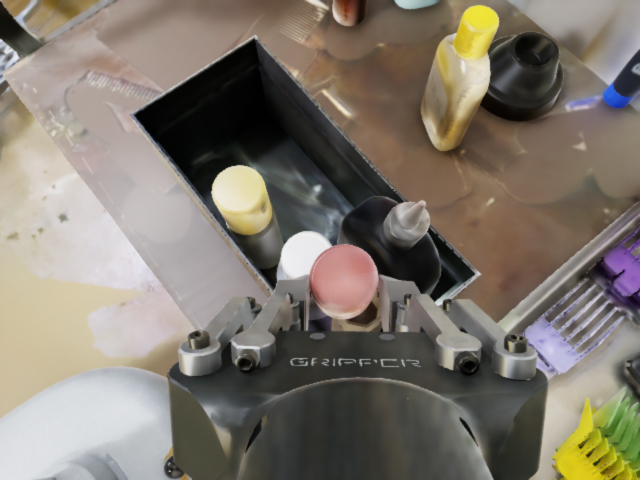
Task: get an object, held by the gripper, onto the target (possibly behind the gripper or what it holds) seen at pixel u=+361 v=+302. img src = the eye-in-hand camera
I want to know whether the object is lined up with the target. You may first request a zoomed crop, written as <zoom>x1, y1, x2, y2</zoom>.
<zoom>270, 230, 420, 380</zoom>
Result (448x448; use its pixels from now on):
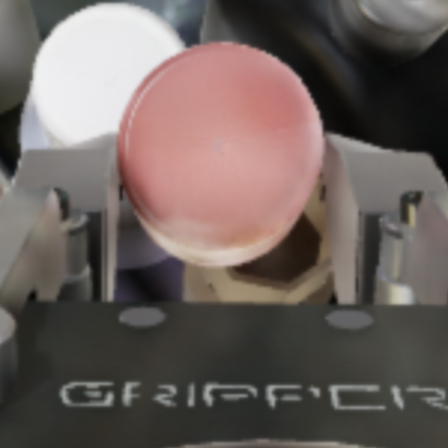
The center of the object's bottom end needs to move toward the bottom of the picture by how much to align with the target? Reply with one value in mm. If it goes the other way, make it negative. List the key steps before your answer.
Lower end at (218, 175), target at (274, 215)
Gap along the axis ≈ 6.0 mm
Pushed straight on, it lands at (217, 182)
Its miss has a component of 33.3 px toward the top of the picture
Scale that way ≈ 5.62 px/mm
Offset = 33.3 / 5.62 = 5.9 mm
=> 5.9
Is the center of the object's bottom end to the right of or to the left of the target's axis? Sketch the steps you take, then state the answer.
Lower end at (218, 175), target at (274, 215)
Gap along the axis ≈ 6.0 mm
Pushed straight on, it lands at (217, 182)
Its miss has a component of 55.8 px to the left
Scale that way ≈ 5.7 px/mm
Offset = 55.8 / 5.7 = 9.8 mm
=> Left
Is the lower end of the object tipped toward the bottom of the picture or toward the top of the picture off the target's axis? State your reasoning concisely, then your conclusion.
Lower end at (218, 175)
30 mm back along its center line: (224, 148)
If it were straight, that would be at (224, 131)
The difference has a component of 16.7 px toward the bottom of the picture
At about 6.39 px/mm, that's 16.7 / 6.39 = 2.6 mm
Its top leans asin(2.6 / 30) = 5° that way, so its lower end points toward the top of the picture
=> Up
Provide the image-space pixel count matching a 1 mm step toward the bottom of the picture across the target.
5.7
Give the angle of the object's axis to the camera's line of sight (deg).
8°
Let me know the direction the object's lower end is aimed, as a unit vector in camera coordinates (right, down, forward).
[0.02, 0.23, 0.97]
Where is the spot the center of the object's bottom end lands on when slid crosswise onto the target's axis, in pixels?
(276, 209)
